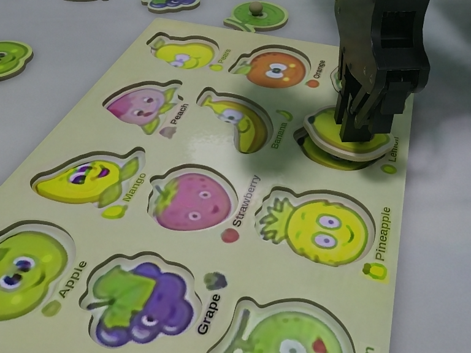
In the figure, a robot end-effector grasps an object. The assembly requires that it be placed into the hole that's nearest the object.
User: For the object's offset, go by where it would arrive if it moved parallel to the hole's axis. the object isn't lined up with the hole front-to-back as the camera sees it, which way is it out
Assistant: back, away from the camera

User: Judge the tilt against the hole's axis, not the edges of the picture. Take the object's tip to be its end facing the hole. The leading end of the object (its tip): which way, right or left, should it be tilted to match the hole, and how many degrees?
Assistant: Right, 5°

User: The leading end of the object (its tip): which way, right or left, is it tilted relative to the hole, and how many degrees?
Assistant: Left, 5°

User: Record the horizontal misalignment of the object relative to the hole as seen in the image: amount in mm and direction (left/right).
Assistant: 4.2 mm right

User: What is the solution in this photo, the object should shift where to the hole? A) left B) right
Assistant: A
